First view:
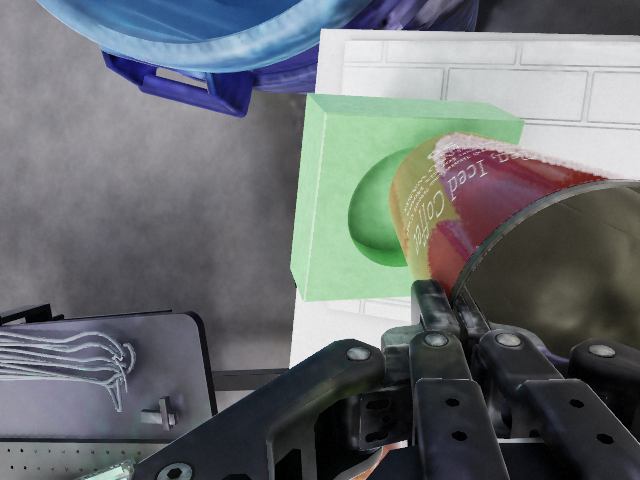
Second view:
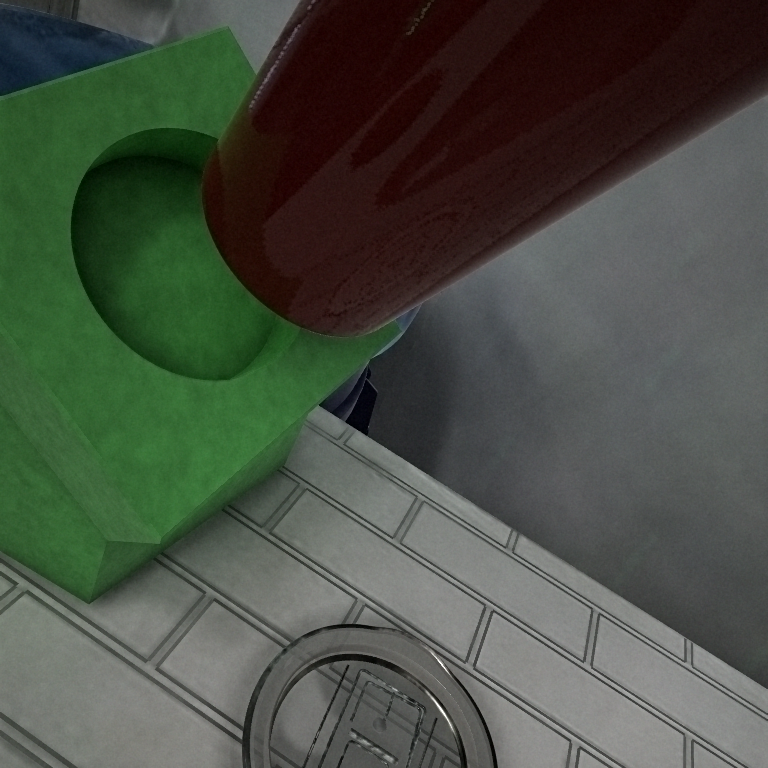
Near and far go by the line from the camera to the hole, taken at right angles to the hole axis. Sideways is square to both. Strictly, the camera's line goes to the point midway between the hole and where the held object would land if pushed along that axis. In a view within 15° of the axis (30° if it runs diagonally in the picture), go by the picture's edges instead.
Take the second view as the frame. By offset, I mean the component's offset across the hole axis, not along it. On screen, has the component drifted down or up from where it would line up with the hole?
Down
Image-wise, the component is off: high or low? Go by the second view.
Low
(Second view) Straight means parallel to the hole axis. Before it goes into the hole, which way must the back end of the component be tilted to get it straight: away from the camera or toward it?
The back end must be tilted 8° toward the camera.
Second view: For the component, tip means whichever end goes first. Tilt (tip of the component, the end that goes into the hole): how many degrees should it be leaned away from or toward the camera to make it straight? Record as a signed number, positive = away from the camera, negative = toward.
8°
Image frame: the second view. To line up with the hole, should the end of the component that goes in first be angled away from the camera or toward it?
away
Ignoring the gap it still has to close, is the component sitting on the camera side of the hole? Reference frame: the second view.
No
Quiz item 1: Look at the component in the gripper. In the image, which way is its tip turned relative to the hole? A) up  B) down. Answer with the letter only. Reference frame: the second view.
B
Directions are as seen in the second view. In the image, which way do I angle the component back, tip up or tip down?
Tip up
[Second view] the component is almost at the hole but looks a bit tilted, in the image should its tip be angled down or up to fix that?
its tip should be angled up.
